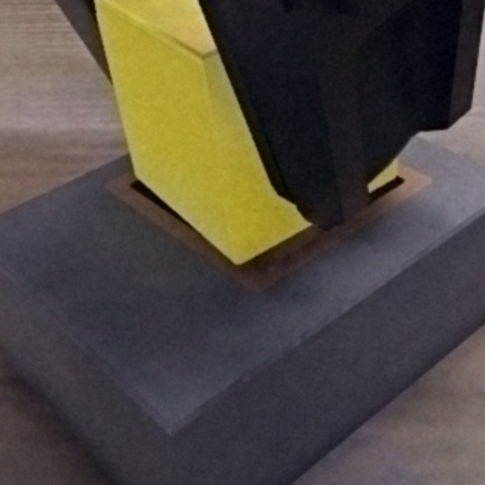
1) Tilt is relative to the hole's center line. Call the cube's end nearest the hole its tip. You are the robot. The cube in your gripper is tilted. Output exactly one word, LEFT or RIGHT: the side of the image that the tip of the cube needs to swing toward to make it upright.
LEFT
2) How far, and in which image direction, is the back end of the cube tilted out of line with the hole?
4° to the left
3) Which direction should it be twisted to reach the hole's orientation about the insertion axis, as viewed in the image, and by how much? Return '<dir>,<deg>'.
counterclockwise,7
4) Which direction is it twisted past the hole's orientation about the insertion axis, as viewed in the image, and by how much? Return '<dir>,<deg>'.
clockwise,7
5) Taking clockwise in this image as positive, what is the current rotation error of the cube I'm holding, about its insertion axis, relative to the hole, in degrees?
+7°
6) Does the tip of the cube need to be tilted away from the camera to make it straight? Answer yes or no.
no
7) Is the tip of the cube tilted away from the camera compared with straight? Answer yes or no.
yes
